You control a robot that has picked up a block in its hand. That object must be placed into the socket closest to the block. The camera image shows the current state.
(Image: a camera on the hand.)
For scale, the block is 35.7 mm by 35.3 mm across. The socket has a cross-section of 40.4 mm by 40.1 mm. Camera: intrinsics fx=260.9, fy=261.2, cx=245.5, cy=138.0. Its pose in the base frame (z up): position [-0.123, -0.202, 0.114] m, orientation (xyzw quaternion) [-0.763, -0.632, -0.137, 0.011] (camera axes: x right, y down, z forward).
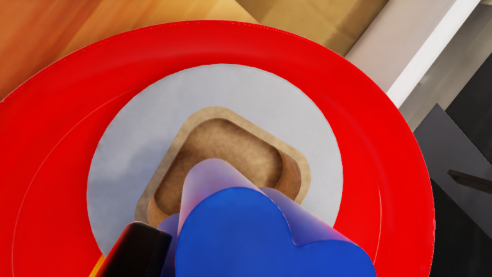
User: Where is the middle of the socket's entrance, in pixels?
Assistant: (229, 196)
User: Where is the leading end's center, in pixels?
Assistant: (223, 228)
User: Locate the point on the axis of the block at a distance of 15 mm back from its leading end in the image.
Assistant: (231, 251)
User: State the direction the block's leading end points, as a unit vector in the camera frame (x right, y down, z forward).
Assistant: [-0.21, -0.03, 0.98]
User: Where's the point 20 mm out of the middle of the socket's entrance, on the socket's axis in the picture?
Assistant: (242, 228)
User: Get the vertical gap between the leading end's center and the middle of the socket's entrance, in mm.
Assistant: 3.1
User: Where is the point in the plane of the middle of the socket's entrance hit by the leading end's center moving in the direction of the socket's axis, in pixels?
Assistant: (222, 224)
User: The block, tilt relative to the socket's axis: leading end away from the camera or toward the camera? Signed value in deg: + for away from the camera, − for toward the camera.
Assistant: 7
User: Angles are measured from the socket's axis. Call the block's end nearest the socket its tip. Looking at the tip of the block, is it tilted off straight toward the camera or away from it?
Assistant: Away
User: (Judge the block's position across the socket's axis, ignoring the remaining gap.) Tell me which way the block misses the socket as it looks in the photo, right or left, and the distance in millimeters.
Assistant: Left, 4.6 millimeters
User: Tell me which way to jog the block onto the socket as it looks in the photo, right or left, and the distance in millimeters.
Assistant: Right, 4.6 millimeters
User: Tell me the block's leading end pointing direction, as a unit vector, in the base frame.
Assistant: [0.12, -0.01, -0.99]
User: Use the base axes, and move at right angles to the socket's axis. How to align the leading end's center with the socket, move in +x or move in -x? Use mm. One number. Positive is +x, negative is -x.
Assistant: -8.3
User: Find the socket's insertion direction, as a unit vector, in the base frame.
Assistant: [0.00, 0.00, -1.00]
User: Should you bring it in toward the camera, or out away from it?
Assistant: In toward the camera
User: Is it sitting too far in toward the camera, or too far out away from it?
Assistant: Too far out away from it
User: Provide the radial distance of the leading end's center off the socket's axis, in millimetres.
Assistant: 9.0
